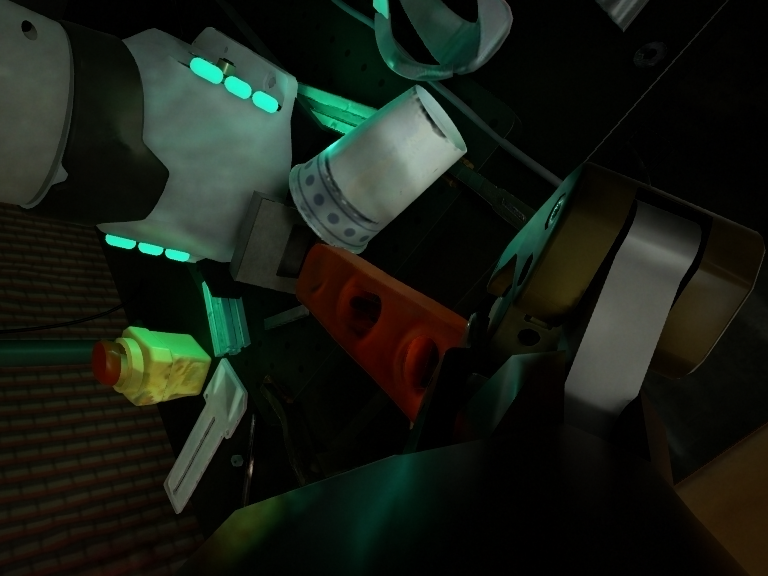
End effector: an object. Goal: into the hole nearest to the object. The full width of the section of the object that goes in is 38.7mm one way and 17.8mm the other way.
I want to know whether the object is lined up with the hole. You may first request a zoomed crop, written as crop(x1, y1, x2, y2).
crop(230, 180, 460, 410)
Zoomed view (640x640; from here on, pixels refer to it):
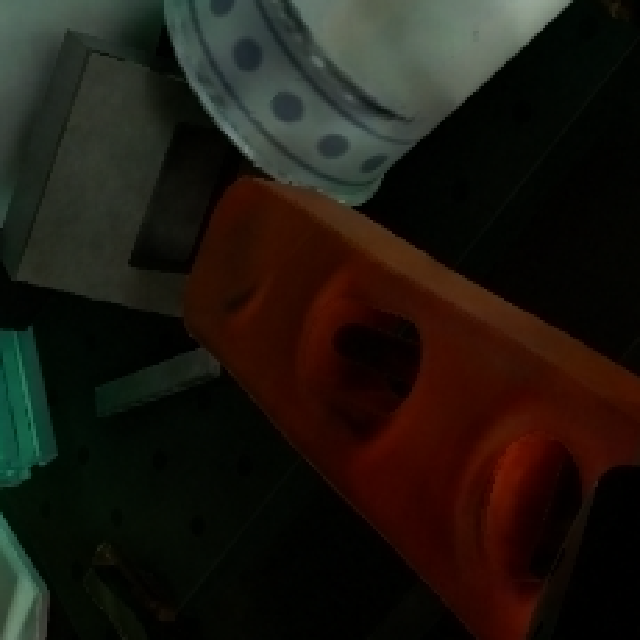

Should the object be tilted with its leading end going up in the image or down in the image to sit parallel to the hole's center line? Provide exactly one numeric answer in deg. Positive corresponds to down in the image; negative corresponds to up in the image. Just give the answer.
0

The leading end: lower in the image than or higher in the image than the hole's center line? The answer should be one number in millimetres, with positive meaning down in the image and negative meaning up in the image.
-0.1

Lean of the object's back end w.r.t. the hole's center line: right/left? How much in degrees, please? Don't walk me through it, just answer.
right, 4 degrees

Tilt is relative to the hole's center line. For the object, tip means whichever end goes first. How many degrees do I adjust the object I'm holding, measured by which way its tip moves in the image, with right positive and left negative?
4°

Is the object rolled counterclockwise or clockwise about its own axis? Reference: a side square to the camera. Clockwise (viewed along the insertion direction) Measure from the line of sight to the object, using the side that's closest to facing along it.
counterclockwise

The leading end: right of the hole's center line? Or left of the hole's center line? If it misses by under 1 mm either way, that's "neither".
neither

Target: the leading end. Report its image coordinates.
[235, 247]

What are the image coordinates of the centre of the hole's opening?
[189, 201]

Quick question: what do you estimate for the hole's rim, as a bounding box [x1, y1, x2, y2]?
[129, 124, 248, 274]

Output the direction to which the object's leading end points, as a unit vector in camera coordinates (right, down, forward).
[-0.49, -0.33, 0.80]

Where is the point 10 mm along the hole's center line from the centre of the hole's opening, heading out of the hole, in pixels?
[200, 212]

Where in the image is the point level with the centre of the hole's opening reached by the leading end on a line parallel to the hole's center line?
[188, 200]
